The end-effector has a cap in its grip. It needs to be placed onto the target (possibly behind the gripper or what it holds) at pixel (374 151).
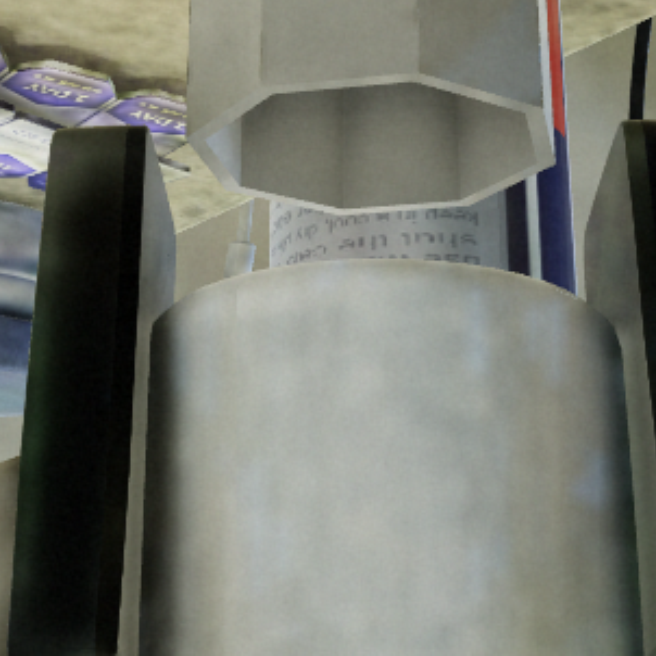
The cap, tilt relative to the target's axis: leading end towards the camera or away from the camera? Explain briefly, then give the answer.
Leading end at (381, 333)
20 mm back along its center line: (384, 606)
If it were straight, that would be at (385, 608)
The difference has a component of 1.8 px towards the camera
At about 1.47 px/mm, that's 1.8 / 1.47 = 1.2 mm
Its back end leans asin(1.2 / 20) = 3° that way, so its leading end points away from the camera
Answer: away
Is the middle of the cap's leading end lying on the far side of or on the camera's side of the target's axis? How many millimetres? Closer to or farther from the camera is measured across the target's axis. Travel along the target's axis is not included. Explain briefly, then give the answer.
Leading end at (381, 333), target at (374, 151)
Gap along the axis ≈ 15.7 mm
Pushed straight on, it lands at (379, 141)
Its miss has a component of 10.4 px towards the camera
Scale that way ≈ 4.81 px/mm
Offset = 10.4 / 4.81 = 2.2 mm
Answer: camera's side, 2.2 mm
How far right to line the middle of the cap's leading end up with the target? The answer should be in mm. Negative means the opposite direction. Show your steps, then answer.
Leading end at (381, 333), target at (374, 151)
Gap along the axis ≈ 15.7 mm
Pushed straight on, it lands at (379, 141)
Its miss has a component of 5.1 px right
Scale that way ≈ 12.59 px/mm
Offset = 5.1 / 12.59 = 0.4 mm
Answer: -0.4
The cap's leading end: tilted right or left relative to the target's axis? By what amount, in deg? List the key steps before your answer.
Leading end at (381, 333)
20 mm back along its center line: (384, 606)
If it were straight, that would be at (385, 608)
The difference has a component of 1.5 px left
At about 14.27 px/mm, that's 1.5 / 14.27 = 0.1 mm
Its back end leans asin(0.1 / 20) = 0° that way
Answer: 0 degrees
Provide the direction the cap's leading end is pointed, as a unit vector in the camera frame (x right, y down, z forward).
[0.00, -0.91, 0.42]
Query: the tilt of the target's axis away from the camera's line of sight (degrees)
68 degrees
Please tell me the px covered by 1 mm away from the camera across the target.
4.7
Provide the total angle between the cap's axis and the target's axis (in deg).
4 degrees
